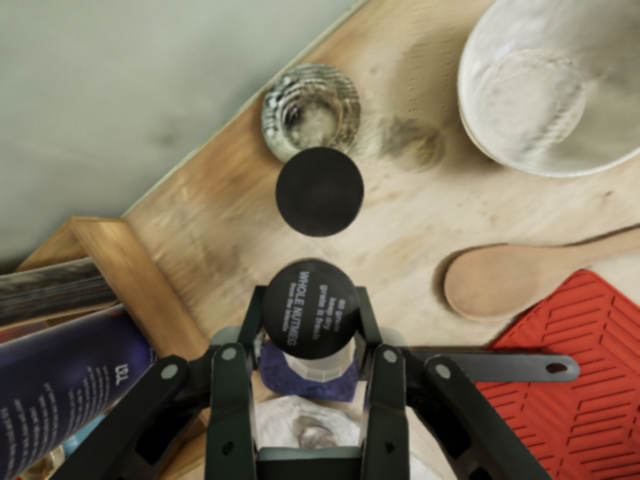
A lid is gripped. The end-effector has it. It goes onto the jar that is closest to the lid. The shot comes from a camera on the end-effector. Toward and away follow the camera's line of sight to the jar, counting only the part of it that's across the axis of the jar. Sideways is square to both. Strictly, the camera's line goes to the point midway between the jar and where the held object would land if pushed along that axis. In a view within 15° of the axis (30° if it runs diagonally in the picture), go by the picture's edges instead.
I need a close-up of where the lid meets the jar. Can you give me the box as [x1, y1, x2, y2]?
[170, 150, 490, 470]
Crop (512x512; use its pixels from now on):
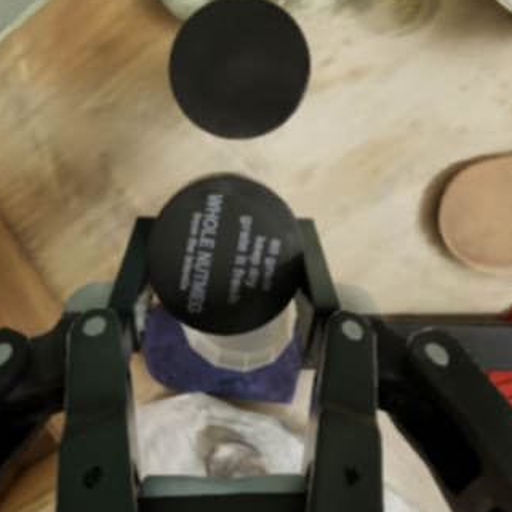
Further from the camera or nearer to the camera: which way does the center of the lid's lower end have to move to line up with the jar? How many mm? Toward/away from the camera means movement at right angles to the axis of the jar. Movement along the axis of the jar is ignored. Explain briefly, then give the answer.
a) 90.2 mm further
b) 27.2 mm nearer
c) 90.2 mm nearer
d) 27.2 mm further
Leading end at (225, 244), jar at (236, 315)
Gap along the axis ≈ 8.6 mm
Pushed straight on, it lands at (229, 236)
Its miss has a component of 69.9 px nearer to the camera
Scale that way ≈ 2.57 px/mm
Offset = 69.9 / 2.57 = 27.2 mm
Answer: d
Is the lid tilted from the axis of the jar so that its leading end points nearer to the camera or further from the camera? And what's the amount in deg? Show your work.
Leading end at (225, 244)
10 mm back along its center line: (226, 253)
If it were straight, that would be at (219, 254)
The difference has a component of 3.0 px nearer to the camera
At about 3.01 px/mm, that's 3.0 / 3.01 = 1.0 mm
Its tail end leans asin(1.0 / 10) = 6° that way, so its leading end points further from the camera
Answer: Further, 6°
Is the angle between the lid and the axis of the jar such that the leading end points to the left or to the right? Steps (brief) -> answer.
Leading end at (225, 244)
10 mm back along its center line: (226, 253)
If it were straight, that would be at (219, 254)
The difference has a component of 5.7 px to the right
At about 3.13 px/mm, that's 5.7 / 3.13 = 1.8 mm
Its tail end leans asin(1.8 / 10) = 10° that way, so its leading end points to the left
Answer: Left
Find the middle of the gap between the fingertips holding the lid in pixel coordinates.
(225, 231)
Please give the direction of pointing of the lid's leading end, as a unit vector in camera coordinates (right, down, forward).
[-0.07, -0.02, 1.00]
